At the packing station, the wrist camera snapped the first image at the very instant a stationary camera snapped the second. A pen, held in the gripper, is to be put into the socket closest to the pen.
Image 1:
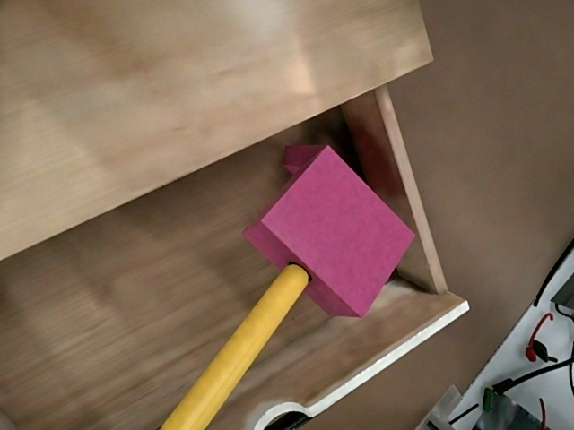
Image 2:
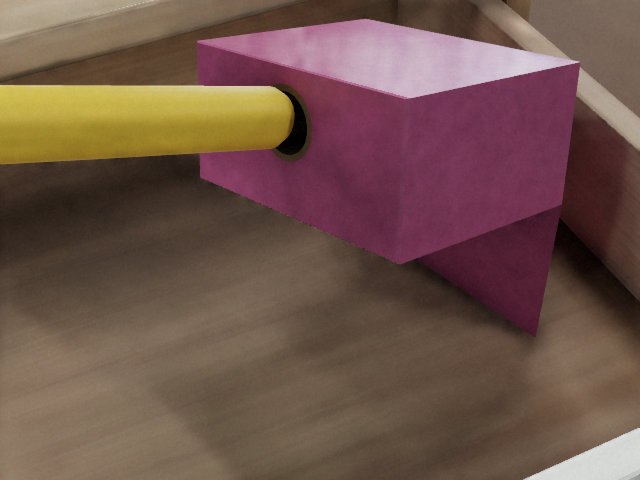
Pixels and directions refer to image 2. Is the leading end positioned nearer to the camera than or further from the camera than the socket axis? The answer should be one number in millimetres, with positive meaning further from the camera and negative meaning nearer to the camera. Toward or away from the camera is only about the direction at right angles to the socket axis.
0

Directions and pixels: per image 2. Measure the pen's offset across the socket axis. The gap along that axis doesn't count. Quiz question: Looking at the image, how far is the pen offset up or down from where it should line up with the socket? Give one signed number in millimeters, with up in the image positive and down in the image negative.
+2 mm

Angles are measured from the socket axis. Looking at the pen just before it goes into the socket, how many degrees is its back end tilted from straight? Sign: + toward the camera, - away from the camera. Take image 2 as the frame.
+2°

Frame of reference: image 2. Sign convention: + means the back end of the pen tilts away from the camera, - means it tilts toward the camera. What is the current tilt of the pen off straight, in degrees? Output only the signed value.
-2

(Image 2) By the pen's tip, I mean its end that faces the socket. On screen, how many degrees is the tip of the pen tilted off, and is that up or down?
8°, down

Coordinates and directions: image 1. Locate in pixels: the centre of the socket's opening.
(300, 271)

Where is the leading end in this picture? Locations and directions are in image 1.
(298, 271)

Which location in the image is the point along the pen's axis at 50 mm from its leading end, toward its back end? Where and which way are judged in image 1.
(241, 350)

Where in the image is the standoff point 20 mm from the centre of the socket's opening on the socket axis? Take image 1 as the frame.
(277, 300)

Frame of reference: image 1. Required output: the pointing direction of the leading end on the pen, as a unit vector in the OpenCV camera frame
[0.55, -0.65, 0.53]

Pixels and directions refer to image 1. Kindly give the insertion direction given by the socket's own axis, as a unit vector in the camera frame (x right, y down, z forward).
[0.59, -0.69, 0.41]

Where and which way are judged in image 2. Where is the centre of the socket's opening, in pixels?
(285, 123)

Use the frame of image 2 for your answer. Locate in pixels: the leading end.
(278, 116)

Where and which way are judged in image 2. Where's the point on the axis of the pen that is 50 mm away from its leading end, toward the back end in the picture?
(86, 122)

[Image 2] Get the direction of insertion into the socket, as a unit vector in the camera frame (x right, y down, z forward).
[0.74, -0.24, 0.63]

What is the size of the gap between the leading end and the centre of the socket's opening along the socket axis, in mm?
1 mm

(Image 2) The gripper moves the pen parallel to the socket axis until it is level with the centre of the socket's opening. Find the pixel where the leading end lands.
(282, 116)

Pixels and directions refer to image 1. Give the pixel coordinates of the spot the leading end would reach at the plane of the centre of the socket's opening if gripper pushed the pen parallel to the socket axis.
(300, 270)

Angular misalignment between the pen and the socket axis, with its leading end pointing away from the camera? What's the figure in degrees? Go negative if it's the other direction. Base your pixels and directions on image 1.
8
